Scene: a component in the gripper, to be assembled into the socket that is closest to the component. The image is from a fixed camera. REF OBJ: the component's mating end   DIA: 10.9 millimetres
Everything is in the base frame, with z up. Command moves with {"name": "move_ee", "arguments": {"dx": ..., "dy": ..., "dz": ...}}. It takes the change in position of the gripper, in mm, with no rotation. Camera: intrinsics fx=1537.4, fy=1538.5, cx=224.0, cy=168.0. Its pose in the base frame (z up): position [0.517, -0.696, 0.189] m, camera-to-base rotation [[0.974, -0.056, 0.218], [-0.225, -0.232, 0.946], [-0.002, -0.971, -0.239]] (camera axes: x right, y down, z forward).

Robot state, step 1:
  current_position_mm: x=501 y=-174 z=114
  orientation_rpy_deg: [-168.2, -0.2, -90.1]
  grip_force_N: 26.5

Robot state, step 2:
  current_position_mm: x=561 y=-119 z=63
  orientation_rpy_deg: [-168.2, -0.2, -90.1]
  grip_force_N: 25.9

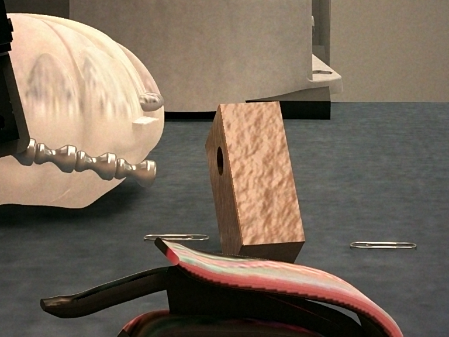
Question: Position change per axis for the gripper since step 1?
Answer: x=60 y=55 z=-51
